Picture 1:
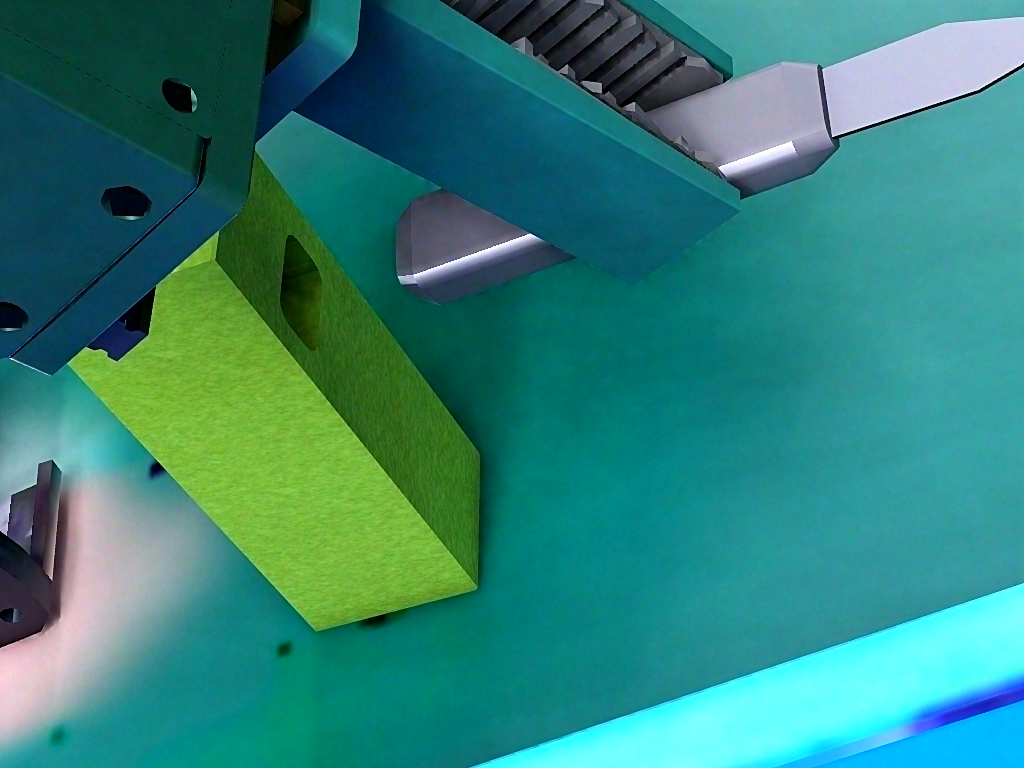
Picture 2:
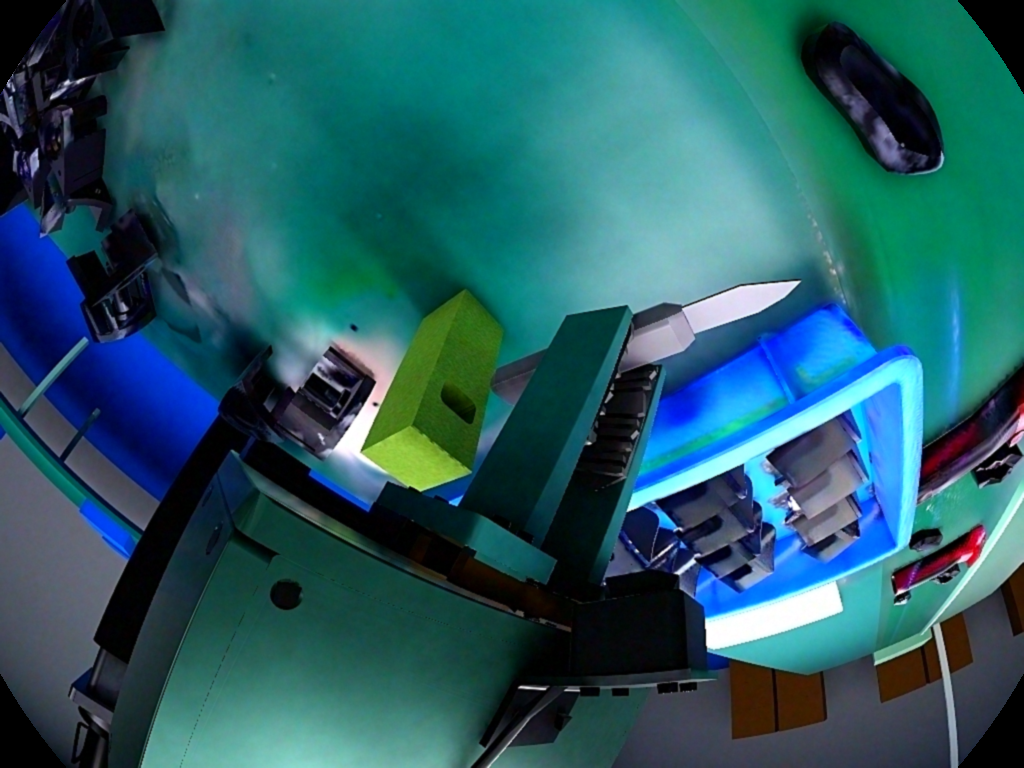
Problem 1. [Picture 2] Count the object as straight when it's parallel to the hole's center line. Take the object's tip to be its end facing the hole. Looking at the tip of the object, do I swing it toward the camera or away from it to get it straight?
Toward

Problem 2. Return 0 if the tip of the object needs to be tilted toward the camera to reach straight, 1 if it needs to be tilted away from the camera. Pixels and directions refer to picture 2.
0

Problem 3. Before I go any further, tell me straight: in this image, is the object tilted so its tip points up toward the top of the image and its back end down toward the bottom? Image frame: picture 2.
Yes

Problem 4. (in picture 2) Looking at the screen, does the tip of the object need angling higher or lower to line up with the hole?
Lower

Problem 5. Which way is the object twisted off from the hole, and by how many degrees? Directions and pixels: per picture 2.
Counterclockwise, 10°

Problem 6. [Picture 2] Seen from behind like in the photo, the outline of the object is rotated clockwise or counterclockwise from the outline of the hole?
counterclockwise

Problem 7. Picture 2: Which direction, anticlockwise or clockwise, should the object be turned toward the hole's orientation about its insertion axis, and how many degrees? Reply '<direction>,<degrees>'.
clockwise,10

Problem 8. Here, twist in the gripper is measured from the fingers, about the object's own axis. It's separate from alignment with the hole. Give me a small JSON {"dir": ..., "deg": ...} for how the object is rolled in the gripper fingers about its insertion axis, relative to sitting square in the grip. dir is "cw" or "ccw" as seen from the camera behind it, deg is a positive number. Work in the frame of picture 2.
{"dir": "ccw", "deg": 7}

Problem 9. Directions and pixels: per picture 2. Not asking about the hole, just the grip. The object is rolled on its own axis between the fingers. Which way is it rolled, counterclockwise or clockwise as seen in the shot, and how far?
Counterclockwise, 7°

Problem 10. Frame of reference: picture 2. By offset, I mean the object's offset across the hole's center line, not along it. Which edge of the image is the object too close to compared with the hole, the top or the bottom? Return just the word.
bottom

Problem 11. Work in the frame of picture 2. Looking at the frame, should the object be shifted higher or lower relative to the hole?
Higher

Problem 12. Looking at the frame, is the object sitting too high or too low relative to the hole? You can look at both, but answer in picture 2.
Too low
